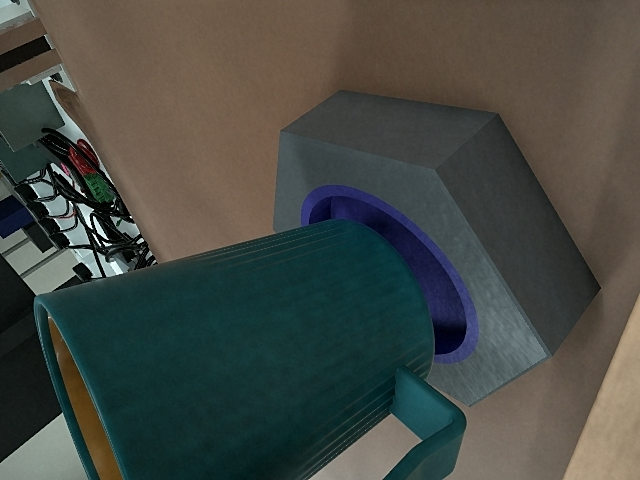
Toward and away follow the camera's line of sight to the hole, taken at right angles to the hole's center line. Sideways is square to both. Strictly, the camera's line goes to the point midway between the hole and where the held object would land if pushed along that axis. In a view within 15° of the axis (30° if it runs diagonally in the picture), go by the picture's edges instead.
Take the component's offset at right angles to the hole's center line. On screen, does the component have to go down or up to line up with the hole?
Up
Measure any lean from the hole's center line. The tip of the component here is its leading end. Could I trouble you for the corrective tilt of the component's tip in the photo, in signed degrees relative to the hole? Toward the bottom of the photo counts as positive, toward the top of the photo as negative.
-15°
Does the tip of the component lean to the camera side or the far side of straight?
It leans to the far side, by 13°.
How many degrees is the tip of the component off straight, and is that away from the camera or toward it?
13°, away from the camera
